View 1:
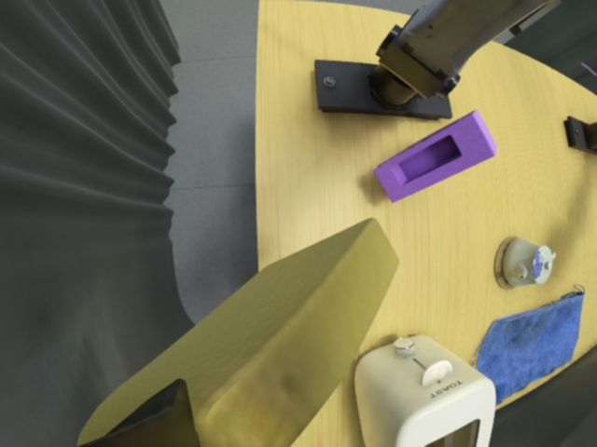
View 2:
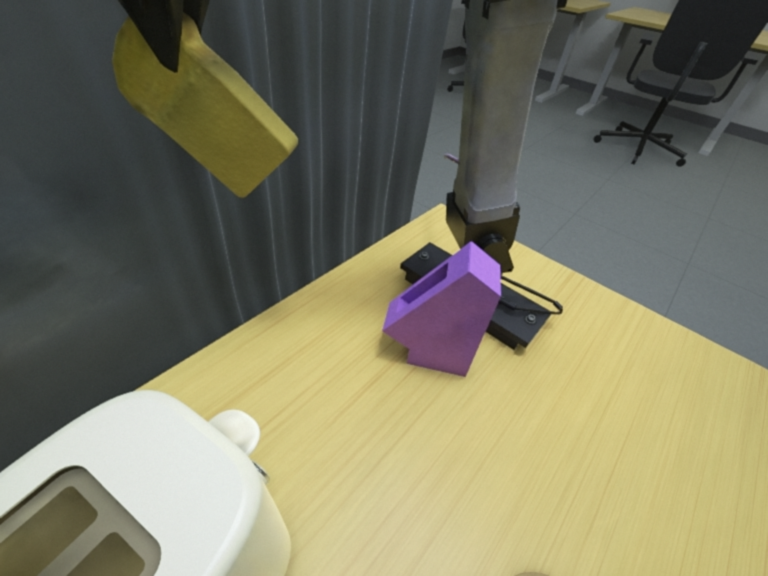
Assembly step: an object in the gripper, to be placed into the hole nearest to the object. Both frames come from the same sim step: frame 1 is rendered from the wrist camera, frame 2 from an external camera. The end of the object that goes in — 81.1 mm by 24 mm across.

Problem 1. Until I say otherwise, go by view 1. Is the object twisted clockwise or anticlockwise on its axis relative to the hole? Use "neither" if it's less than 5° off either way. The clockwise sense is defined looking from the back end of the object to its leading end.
neither
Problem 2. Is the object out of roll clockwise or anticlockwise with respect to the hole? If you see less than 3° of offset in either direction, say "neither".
neither
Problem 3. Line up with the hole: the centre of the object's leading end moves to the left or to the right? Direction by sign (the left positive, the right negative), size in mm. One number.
5.9
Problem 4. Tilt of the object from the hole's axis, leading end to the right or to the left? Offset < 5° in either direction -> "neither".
left
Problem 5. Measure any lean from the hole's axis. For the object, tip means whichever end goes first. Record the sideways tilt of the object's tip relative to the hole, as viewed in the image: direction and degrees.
Left, 9°
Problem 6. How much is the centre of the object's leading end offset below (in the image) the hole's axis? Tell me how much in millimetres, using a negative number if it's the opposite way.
-4.3
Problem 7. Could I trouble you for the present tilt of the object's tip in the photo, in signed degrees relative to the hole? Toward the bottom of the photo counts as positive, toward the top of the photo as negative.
+7°
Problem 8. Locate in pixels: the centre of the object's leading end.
(325, 262)
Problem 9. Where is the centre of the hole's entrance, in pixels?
(424, 161)
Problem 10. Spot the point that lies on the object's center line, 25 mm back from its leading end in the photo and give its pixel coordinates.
(301, 289)
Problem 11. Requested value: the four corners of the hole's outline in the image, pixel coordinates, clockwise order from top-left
(389, 167), (450, 133), (462, 155), (401, 186)
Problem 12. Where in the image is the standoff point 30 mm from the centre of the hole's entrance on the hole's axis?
(415, 170)
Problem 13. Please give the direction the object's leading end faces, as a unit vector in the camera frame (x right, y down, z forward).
[0.51, -0.40, 0.76]
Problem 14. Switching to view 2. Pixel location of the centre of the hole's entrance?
(421, 288)
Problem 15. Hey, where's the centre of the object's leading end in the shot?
(270, 172)
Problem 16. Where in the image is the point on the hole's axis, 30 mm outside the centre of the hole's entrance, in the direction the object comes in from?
(400, 273)
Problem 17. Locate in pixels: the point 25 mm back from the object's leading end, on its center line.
(248, 150)
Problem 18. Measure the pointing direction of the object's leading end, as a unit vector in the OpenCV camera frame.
[0.65, 0.62, 0.45]
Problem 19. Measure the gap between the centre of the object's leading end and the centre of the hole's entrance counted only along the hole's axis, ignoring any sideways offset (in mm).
190.9
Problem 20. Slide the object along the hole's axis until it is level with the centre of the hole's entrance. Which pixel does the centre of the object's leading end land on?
(425, 286)
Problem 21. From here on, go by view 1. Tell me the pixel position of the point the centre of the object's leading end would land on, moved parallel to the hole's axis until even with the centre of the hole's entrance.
(430, 159)
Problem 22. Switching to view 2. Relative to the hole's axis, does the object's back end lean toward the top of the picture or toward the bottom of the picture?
up
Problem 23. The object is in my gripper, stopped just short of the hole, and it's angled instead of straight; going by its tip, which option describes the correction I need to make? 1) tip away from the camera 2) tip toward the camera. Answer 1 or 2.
2
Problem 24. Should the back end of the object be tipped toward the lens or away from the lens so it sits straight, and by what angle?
Away from the lens, 8°
